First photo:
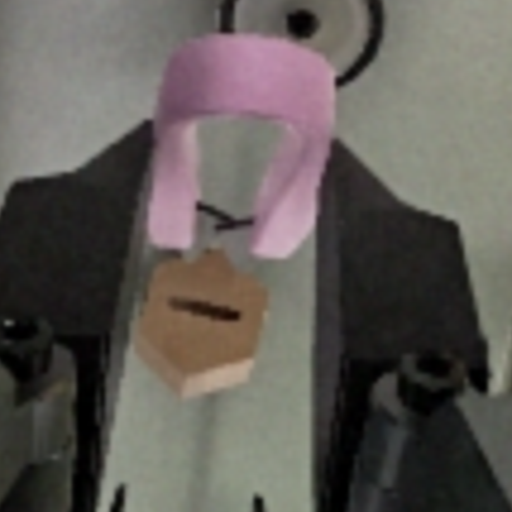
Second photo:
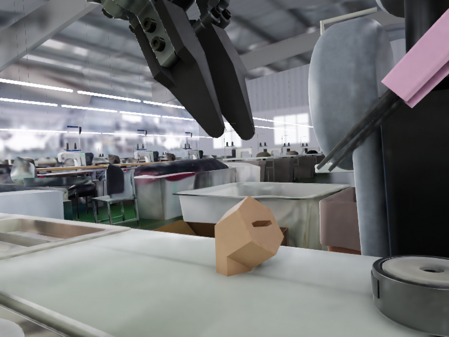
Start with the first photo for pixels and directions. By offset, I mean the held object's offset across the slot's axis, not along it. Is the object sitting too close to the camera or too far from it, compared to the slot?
Too close
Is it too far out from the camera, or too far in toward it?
Too far in toward the camera, 4.2 mm.
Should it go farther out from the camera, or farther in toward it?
Farther out from the camera, 4.2 mm.
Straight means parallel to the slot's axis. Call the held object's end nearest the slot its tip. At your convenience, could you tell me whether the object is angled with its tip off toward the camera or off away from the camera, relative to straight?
Away
